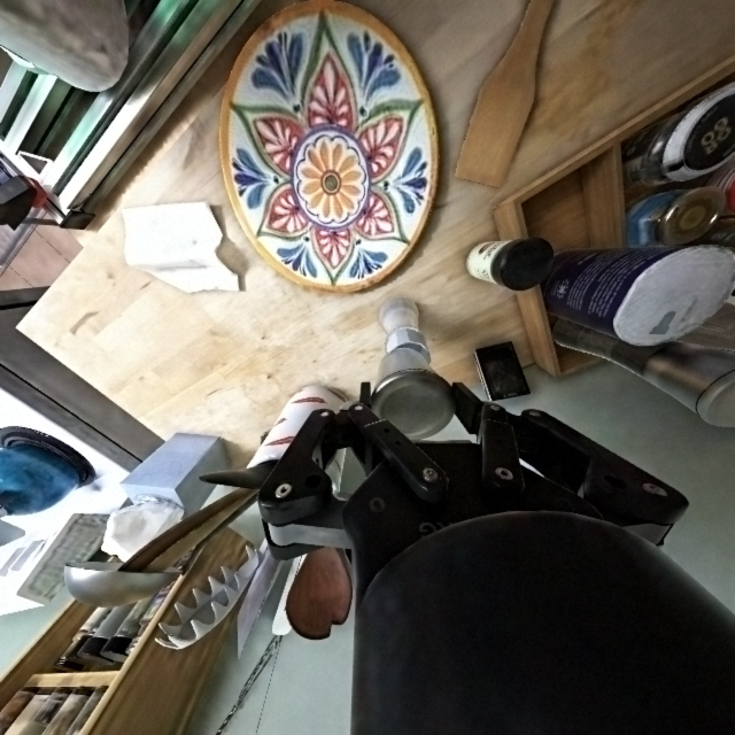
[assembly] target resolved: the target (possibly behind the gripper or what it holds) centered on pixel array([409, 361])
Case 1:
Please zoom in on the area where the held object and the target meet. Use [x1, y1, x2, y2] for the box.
[340, 320, 460, 440]
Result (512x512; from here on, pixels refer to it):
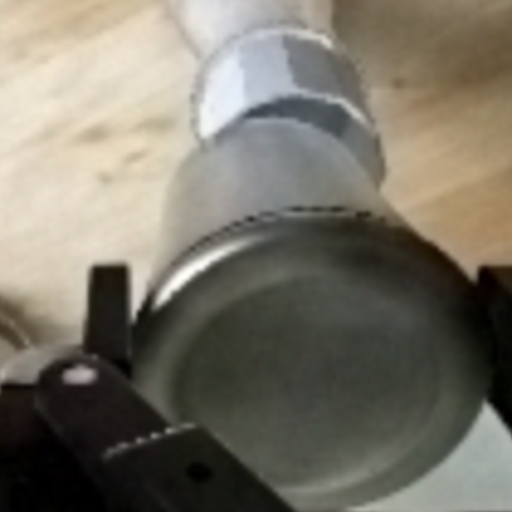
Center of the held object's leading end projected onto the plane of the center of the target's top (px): (262, 203)
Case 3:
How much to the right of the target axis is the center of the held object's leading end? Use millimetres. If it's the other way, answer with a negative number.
-9
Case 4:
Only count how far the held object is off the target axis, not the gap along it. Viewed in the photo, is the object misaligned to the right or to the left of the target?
Left
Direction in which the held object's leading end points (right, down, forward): [0.02, -0.48, 0.88]
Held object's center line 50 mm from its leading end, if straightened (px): (285, 343)
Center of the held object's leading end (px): (263, 212)
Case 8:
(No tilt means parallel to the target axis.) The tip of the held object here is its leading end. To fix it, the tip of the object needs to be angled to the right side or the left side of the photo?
It needs to be angled to the right side.
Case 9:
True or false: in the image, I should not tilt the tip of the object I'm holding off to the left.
True
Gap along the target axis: 4 mm
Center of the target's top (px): (294, 174)
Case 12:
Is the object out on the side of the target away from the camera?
Yes
